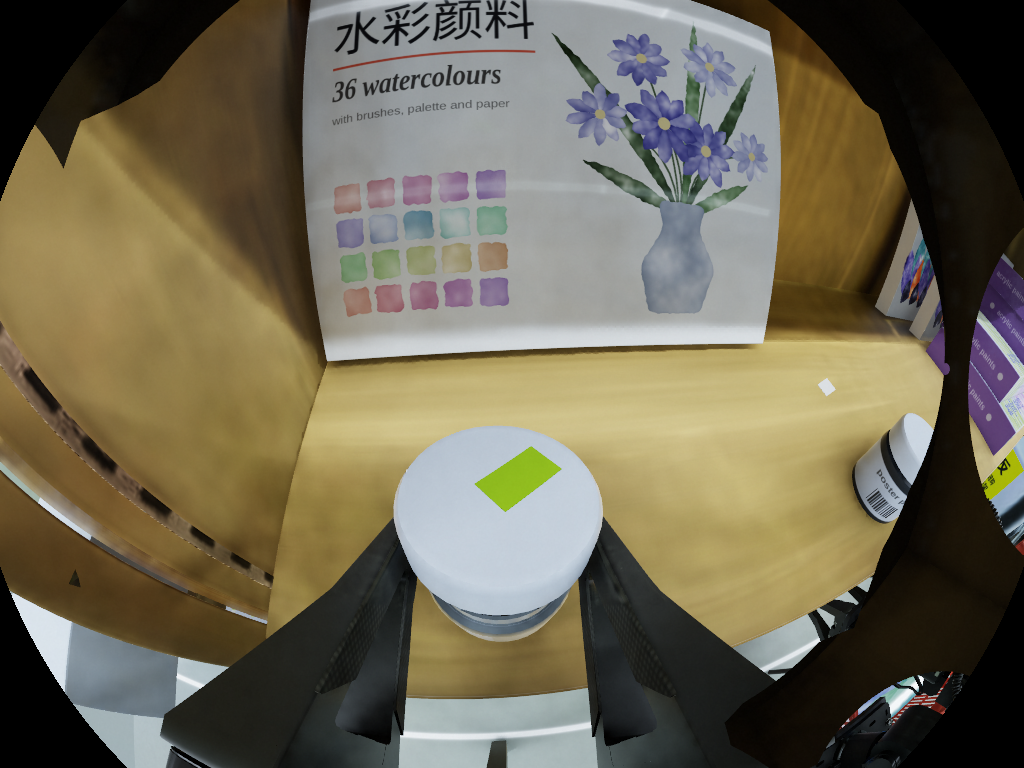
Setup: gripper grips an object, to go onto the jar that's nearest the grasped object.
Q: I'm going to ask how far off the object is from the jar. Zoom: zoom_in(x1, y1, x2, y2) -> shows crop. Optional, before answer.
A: zoom_in(340, 380, 660, 700)
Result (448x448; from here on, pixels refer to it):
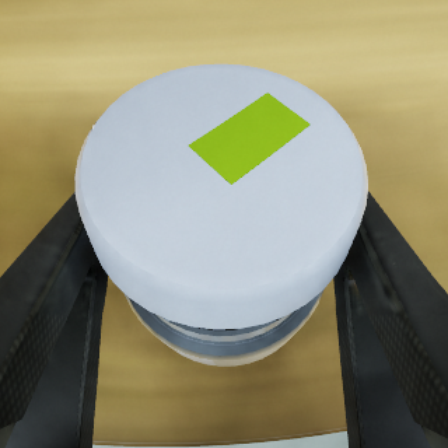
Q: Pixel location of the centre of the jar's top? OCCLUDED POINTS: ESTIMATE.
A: (221, 238)
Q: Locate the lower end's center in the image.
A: (221, 206)
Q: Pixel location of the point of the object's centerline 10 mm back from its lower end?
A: (221, 174)
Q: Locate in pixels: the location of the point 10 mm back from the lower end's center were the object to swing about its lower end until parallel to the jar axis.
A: (220, 184)
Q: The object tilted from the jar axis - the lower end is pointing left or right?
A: Left
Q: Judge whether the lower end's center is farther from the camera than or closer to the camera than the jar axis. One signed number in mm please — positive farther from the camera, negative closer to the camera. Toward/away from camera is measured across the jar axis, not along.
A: 1
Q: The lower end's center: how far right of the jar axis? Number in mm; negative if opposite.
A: 0
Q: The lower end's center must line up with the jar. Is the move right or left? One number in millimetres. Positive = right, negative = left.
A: 0
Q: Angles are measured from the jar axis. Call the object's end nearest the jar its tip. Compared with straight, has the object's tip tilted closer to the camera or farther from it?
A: Closer to the camera.
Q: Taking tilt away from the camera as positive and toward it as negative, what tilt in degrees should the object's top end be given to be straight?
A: -11°
